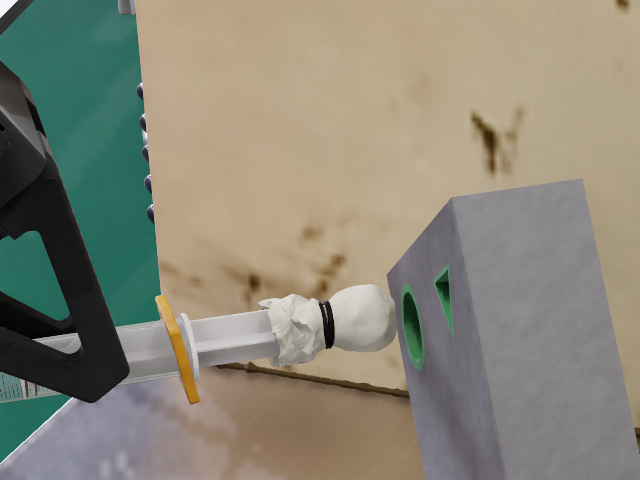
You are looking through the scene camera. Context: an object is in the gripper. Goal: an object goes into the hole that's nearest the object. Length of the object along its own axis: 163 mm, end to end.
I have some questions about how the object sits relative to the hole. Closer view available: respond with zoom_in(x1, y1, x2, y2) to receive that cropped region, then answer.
zoom_in(190, 110, 500, 420)
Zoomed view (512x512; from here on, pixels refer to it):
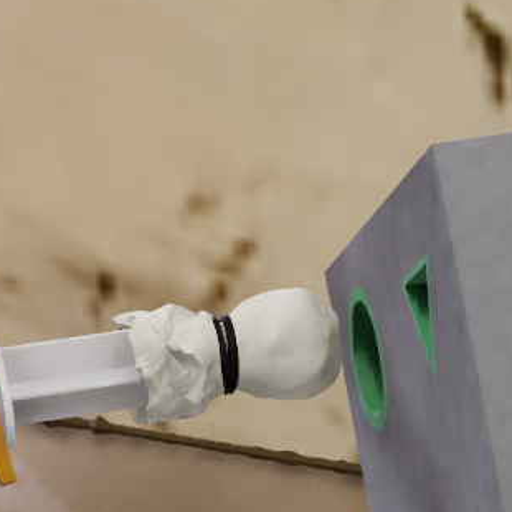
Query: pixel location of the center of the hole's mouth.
(367, 359)
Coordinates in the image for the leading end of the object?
(338, 339)
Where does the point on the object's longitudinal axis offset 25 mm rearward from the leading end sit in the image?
(195, 360)
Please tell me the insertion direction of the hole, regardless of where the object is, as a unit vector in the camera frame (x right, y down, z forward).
[0.97, -0.14, 0.18]
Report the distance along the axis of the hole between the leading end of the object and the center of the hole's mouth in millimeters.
3.7 mm
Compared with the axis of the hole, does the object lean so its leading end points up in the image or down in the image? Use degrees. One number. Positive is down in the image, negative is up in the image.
0
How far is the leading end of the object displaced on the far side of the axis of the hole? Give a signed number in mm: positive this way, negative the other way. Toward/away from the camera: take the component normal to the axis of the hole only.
3.7
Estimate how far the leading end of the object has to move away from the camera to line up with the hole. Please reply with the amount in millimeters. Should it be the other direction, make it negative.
-3.7
